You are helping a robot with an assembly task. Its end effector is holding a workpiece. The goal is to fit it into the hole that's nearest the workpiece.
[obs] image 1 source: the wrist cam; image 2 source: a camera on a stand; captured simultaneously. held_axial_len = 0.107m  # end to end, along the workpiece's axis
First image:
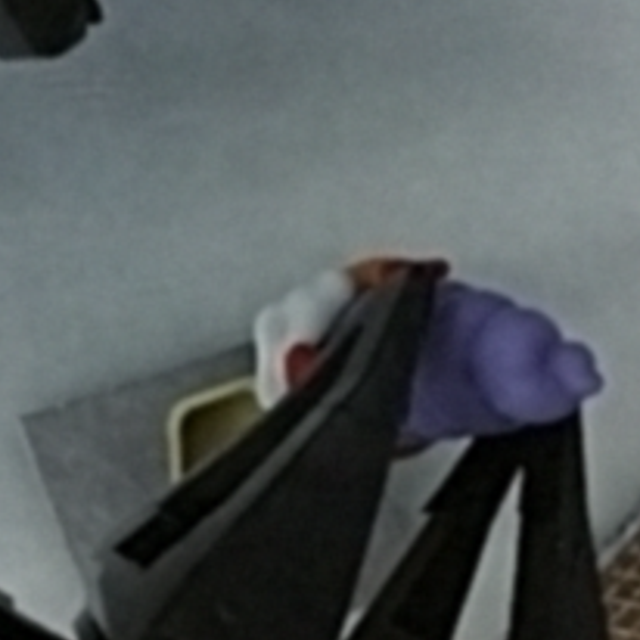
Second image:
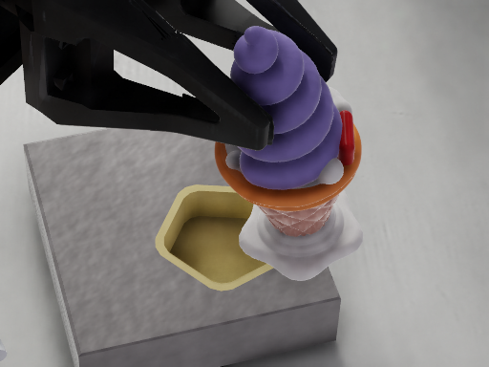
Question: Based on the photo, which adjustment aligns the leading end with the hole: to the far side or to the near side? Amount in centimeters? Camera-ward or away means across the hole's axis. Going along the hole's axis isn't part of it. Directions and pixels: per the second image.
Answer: 1.85 cm to the far side
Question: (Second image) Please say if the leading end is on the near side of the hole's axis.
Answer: yes
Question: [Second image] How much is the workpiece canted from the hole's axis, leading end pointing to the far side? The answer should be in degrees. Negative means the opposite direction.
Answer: 0.0
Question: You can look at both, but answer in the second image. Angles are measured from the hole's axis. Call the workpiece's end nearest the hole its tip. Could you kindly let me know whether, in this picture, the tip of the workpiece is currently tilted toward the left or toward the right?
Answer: The tip is tilted toward the right.
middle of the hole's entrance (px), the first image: x=243, y=454
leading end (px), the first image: x=321, y=356
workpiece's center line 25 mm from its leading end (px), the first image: x=351, y=356
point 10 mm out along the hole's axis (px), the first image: x=250, y=455
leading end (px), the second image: x=301, y=230
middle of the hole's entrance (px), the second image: x=223, y=233
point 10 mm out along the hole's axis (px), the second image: x=223, y=216
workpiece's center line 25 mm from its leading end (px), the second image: x=295, y=183
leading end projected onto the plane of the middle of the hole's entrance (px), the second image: x=297, y=278
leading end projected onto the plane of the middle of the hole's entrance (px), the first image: x=295, y=367
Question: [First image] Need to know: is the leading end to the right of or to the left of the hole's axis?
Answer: right
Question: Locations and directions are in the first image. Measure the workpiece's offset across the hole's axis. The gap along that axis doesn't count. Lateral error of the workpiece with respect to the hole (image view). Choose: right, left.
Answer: Right
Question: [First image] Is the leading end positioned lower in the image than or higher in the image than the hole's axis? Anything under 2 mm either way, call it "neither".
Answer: higher
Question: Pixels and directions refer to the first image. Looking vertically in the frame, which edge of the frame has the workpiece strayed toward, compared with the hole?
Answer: The top edge
